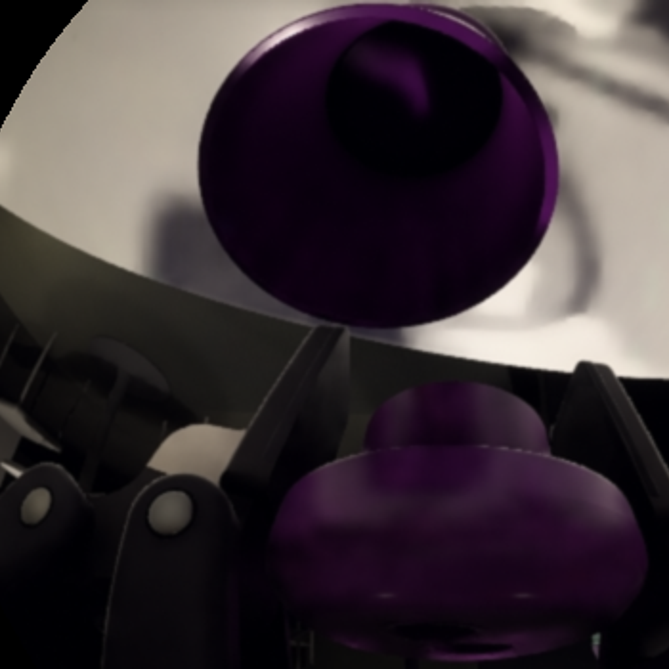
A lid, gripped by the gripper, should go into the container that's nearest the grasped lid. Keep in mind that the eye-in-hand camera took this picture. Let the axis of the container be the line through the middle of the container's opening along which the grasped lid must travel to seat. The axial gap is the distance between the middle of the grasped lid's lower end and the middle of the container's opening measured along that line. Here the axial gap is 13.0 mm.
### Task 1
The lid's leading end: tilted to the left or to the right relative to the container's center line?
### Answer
right
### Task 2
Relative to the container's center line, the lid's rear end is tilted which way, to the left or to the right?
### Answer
left
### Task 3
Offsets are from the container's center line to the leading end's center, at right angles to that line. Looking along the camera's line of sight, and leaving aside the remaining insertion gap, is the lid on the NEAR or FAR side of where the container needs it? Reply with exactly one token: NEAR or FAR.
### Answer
FAR
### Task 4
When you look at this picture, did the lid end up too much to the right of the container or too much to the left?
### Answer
right
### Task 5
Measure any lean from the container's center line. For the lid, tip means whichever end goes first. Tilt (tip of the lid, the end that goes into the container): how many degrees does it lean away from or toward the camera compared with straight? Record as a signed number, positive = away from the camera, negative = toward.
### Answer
15°
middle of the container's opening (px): x=364, y=199
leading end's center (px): x=456, y=450
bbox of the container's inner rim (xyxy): [208, 21, 545, 321]
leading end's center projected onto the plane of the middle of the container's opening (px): x=454, y=383
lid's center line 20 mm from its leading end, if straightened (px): x=460, y=577
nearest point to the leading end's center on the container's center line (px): x=335, y=273
